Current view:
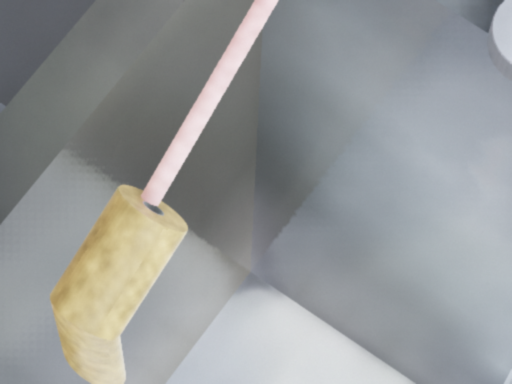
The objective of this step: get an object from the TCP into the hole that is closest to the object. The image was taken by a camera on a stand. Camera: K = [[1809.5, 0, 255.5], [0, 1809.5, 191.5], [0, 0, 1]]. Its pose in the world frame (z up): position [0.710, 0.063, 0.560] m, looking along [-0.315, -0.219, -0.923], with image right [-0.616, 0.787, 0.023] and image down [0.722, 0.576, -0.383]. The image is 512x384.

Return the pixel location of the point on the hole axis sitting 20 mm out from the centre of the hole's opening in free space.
(189, 152)

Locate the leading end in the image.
(149, 200)

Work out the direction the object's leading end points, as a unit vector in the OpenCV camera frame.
[-0.50, 0.83, 0.23]

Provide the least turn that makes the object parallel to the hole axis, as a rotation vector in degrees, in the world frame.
[-1, -1, -2]

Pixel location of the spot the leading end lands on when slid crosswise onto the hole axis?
(154, 206)

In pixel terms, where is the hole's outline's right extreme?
(163, 214)

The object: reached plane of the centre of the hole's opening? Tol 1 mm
yes

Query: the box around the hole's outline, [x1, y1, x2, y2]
[143, 201, 163, 214]

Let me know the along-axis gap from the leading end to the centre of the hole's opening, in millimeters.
0.6 mm

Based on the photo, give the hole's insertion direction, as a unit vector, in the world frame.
[0.85, 0.00, -0.53]

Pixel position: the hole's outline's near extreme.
(151, 210)

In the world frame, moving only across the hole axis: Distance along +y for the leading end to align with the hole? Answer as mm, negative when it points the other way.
2.7

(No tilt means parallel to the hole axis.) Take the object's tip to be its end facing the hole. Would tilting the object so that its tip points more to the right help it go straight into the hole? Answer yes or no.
no

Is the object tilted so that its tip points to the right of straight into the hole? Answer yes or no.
yes

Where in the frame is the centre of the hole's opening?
(153, 208)

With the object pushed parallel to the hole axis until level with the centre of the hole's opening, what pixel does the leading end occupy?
(148, 202)

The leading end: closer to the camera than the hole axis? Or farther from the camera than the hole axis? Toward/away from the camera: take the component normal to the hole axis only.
farther

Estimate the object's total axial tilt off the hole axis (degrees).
2 degrees
